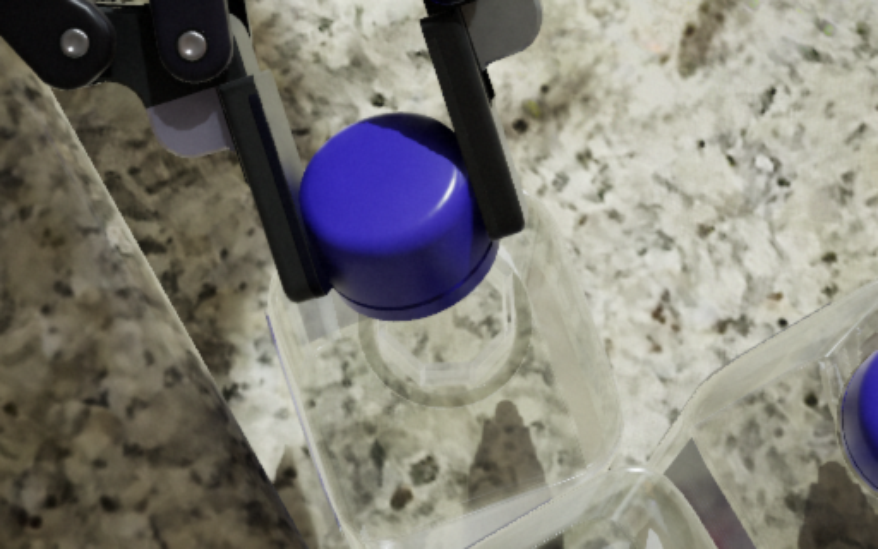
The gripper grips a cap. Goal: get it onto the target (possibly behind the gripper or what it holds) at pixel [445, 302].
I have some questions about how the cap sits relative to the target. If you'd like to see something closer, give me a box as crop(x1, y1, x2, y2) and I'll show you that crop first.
crop(200, 80, 610, 490)
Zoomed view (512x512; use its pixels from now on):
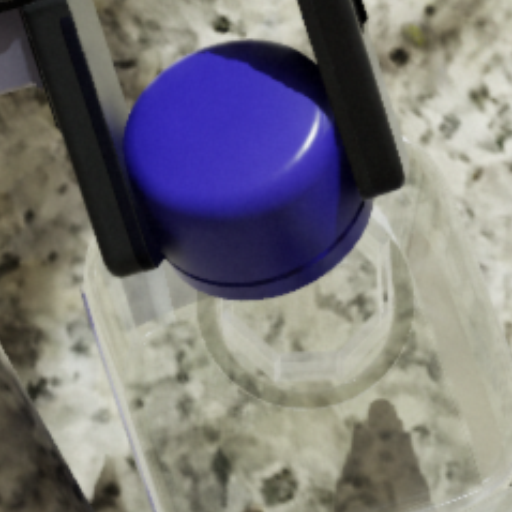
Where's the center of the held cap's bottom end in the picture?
x=265, y=207
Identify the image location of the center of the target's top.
x=305, y=276
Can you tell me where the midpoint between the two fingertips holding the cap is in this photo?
x=264, y=226
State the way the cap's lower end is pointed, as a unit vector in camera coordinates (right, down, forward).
[0.26, 0.57, 0.78]
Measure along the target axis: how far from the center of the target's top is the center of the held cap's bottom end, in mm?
Can't tell exactly when looking along the axis: about 0 to 17 mm. A side view would help.
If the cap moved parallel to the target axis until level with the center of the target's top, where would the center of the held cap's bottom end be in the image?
x=266, y=222
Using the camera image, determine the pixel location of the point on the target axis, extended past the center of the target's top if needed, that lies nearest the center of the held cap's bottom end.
x=305, y=262
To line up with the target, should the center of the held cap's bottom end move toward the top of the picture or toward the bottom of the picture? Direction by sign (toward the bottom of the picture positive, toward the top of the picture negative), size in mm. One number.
7.7
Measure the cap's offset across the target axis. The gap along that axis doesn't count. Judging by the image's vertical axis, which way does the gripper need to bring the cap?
Down
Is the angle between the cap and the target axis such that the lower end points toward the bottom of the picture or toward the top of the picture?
Down
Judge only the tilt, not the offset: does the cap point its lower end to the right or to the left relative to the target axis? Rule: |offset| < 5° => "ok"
Right
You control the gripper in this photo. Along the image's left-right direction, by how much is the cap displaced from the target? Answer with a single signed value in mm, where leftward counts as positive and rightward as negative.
+5.4 mm
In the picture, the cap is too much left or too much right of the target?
Too much left
